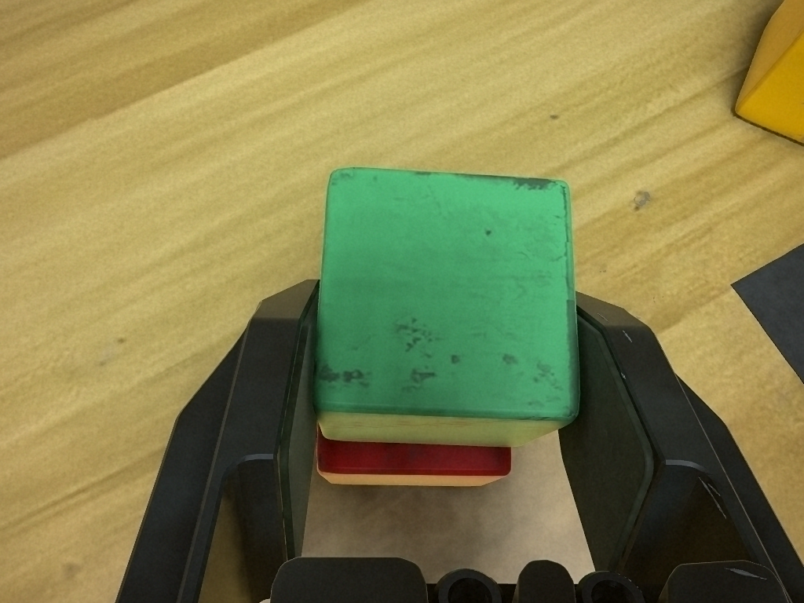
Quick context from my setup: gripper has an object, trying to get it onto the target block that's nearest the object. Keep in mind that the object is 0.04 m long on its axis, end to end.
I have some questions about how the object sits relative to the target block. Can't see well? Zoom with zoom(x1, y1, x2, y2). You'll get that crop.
zoom(200, 190, 590, 580)
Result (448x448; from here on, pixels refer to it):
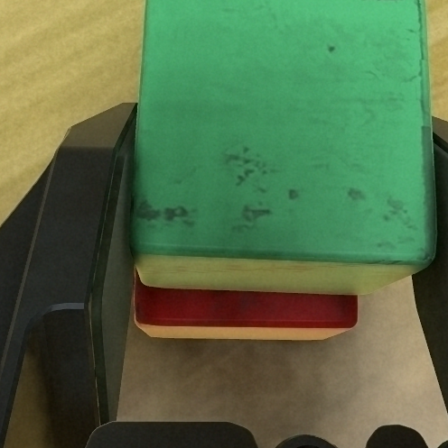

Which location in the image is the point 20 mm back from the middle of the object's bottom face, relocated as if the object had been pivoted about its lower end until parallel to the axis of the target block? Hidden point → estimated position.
(268, 150)

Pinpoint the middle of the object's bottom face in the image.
(258, 181)

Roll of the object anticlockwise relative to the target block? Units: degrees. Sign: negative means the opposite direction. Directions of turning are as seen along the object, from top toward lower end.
-1.2

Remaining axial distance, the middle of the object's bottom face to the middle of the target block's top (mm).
Hard to tell from nearly end-on: probably 0 to 8 mm. A look from the side would settle it.

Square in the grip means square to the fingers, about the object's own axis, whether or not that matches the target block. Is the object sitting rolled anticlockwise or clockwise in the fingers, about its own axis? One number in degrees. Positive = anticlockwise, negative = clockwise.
-1.4

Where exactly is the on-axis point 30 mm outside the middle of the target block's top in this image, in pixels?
(260, 173)

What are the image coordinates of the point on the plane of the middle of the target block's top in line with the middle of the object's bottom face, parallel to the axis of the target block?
(257, 184)

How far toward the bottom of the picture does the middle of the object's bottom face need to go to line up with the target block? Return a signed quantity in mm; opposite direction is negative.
5.8

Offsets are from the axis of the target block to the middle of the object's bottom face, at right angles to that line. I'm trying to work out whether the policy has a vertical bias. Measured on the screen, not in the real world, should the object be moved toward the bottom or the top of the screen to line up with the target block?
Bottom

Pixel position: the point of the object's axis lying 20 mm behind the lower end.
(270, 151)
